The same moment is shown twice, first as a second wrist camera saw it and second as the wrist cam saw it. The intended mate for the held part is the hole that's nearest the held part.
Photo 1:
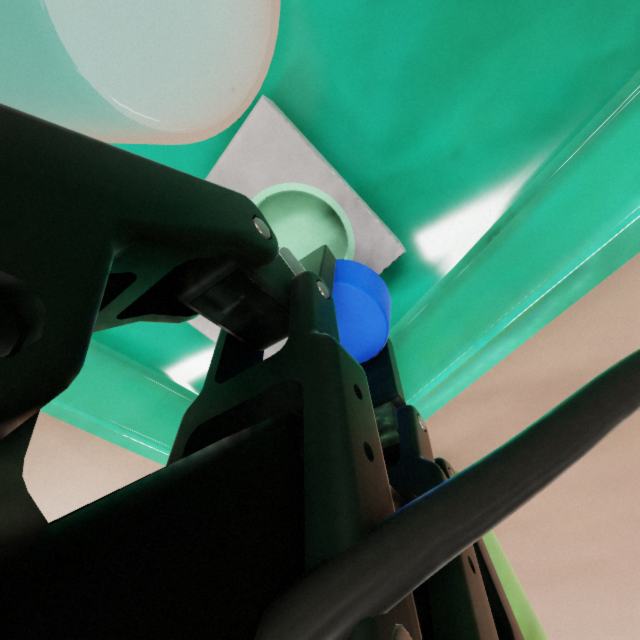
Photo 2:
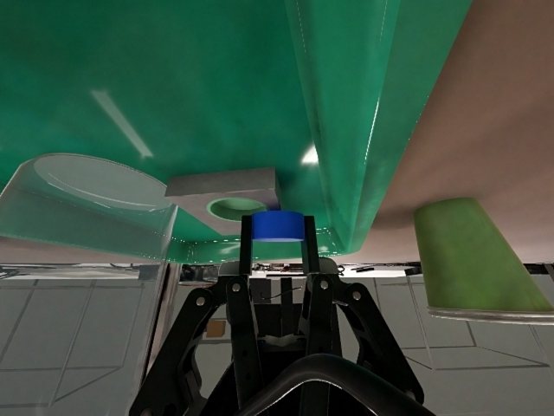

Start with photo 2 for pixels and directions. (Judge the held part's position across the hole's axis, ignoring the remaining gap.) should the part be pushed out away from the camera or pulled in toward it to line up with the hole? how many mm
pushed out away from the camera, 5.2 mm
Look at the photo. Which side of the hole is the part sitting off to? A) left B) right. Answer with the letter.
B
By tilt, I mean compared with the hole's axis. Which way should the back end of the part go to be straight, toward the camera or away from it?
Toward the camera, by 10.3°.
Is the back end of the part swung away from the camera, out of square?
Yes
